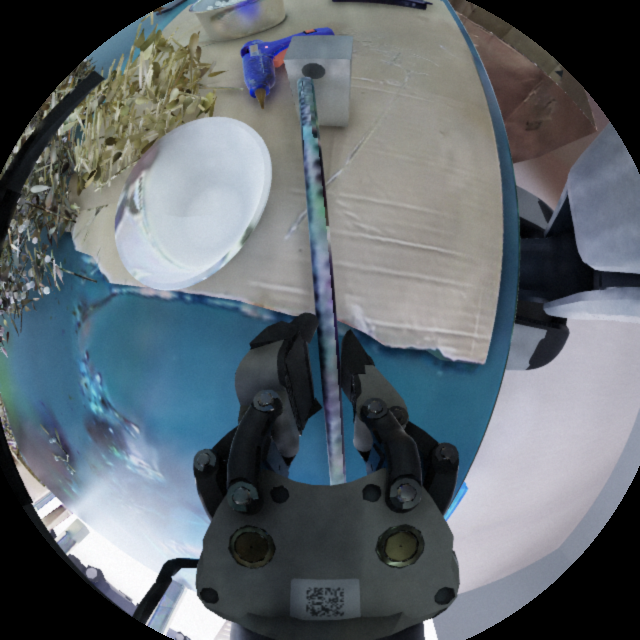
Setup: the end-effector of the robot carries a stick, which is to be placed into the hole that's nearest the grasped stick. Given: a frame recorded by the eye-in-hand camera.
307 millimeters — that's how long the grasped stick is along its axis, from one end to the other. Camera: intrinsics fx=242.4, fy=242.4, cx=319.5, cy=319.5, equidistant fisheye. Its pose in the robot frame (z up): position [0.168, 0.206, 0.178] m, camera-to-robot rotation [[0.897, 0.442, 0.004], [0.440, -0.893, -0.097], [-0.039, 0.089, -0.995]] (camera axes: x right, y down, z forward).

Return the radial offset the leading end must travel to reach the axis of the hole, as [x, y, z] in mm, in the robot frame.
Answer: [3.8, 1.4, 2.7]

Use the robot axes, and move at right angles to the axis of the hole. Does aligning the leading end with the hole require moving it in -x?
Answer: no

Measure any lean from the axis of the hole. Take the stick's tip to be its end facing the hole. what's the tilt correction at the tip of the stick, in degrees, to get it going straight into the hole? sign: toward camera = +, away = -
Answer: -3°

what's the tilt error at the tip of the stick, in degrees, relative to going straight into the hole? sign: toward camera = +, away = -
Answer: +3°

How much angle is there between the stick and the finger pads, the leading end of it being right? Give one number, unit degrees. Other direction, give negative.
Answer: -1

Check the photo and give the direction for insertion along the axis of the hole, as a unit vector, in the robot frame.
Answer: [-0.34, 0.94, 0.00]

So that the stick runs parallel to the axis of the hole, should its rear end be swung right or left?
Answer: left

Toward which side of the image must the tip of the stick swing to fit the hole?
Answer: Right

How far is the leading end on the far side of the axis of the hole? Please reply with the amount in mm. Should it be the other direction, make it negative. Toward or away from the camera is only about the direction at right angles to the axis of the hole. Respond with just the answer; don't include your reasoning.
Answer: 3.5

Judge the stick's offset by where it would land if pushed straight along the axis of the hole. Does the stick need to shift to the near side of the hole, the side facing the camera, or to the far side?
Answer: near

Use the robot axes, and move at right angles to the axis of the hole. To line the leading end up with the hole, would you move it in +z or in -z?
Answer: +z

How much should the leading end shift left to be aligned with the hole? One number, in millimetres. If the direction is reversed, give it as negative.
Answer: -3.4

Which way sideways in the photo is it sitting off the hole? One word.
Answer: left

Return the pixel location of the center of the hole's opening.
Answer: (313, 71)

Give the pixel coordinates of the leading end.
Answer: (305, 82)

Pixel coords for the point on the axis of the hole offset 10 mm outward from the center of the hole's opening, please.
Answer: (311, 79)

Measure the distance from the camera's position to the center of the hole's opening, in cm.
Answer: 18.2 cm

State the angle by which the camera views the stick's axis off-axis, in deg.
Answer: 44°

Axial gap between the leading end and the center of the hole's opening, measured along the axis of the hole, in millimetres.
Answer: 9.5 mm

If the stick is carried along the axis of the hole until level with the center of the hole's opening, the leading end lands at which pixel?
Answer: (307, 74)

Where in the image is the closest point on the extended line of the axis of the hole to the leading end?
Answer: (311, 79)

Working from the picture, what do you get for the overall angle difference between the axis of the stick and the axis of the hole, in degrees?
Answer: 12°
